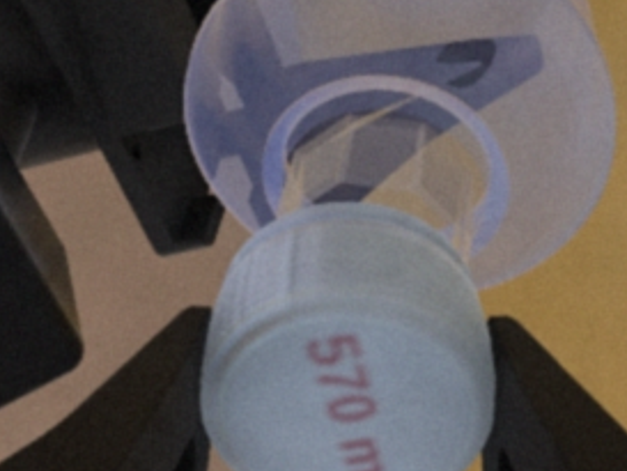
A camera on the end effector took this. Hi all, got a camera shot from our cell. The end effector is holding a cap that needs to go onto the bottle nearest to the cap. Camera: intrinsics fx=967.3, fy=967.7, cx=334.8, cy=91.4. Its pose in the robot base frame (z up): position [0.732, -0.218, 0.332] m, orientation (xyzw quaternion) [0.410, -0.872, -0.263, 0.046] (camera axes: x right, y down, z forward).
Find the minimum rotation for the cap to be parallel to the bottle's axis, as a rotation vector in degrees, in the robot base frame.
[-7, 2, 0]
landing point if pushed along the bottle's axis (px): [357, 256]
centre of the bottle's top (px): [370, 257]
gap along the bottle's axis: 10 mm
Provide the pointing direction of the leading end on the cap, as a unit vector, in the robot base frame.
[0.04, 0.12, -0.99]
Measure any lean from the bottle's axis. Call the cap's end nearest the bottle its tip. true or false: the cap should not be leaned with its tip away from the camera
true
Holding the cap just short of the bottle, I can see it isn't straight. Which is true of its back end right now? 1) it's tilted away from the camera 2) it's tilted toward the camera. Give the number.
2
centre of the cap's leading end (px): [348, 305]
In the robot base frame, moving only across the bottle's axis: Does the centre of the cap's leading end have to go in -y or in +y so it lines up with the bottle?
-y
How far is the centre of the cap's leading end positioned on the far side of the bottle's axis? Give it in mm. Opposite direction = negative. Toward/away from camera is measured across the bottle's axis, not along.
0
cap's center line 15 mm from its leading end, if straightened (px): [332, 397]
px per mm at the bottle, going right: 7.5
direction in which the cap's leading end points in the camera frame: [0.02, -0.46, 0.89]
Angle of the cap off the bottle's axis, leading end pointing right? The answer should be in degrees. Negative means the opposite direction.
-6
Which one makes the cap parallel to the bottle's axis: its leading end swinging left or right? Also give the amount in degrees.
right, 6°
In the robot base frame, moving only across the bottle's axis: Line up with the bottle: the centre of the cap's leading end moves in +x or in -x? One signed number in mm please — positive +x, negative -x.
-1
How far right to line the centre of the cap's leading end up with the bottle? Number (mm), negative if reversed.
2
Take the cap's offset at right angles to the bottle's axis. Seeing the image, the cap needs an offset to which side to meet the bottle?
The right
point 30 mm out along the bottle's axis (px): [341, 437]
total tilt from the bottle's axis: 7°
